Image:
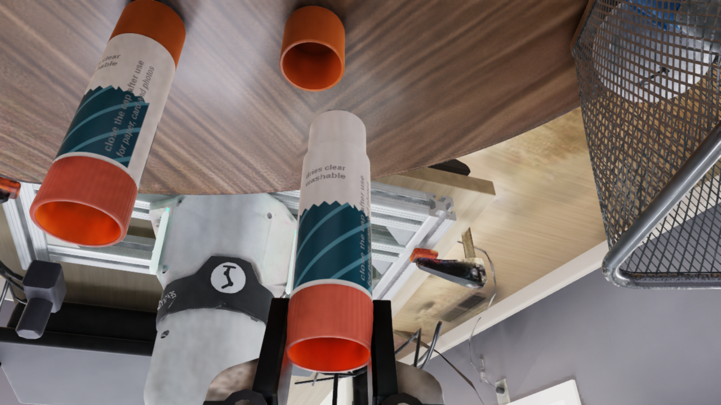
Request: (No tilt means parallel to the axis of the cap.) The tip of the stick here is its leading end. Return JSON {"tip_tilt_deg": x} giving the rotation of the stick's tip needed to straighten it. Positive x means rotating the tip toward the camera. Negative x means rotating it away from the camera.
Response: {"tip_tilt_deg": 4}

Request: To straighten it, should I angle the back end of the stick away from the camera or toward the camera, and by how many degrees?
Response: Away from the camera, 4 degrees

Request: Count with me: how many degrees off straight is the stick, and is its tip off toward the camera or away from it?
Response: 4 degrees, away from the camera.

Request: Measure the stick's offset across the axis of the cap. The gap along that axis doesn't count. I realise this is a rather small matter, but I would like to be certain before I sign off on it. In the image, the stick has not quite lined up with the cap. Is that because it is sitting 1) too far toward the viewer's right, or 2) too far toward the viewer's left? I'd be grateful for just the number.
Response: 1

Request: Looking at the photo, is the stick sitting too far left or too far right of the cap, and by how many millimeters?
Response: Too far right, 12 mm

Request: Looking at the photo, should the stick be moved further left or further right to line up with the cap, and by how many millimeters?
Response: Further left, 12 mm

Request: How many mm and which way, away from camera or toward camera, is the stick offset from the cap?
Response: 20 mm away from the camera.

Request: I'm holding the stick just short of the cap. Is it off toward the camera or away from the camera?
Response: It's off away from the camera.
